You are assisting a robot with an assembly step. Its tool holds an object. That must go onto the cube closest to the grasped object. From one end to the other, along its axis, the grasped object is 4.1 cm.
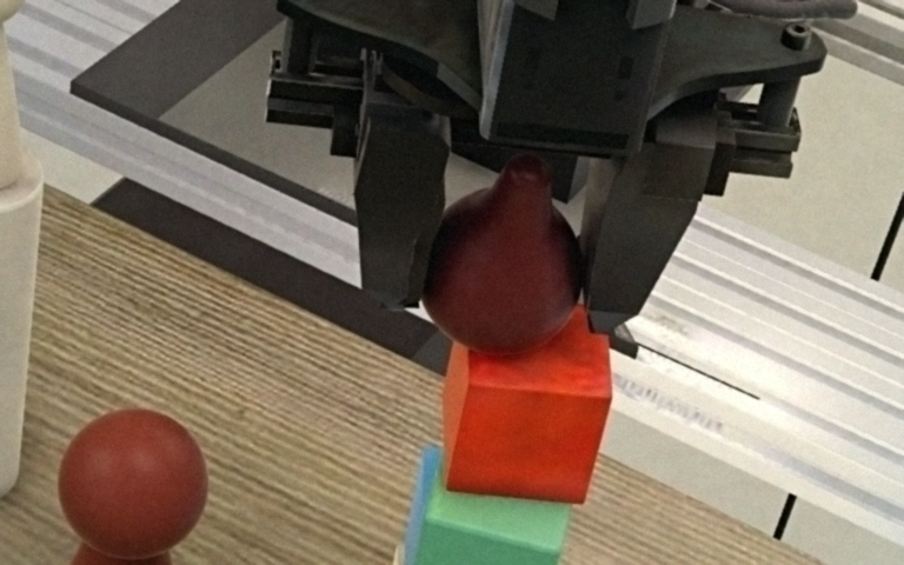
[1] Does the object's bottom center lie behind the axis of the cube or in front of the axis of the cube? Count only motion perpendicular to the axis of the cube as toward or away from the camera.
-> Behind
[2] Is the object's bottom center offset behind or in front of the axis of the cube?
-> Behind
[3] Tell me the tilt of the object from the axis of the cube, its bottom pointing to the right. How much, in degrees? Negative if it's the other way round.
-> -2
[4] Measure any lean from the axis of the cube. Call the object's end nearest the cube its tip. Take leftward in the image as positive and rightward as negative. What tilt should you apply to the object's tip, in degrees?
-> -2°
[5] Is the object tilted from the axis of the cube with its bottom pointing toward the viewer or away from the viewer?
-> Away
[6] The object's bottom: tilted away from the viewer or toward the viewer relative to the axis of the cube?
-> Away
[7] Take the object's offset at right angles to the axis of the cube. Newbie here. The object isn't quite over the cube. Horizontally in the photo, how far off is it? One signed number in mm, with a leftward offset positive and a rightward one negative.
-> +10.8 mm
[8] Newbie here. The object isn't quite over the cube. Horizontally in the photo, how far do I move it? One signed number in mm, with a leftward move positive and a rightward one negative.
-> -10.8 mm
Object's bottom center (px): (491,300)
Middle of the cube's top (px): (538,341)
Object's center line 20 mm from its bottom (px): (510,235)
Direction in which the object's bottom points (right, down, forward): [-0.17, 0.64, 0.75]
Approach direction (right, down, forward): [-0.16, 0.78, 0.61]
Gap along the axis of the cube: 4.6 mm
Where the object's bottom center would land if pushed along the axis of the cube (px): (488,318)
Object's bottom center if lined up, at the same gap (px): (542,323)
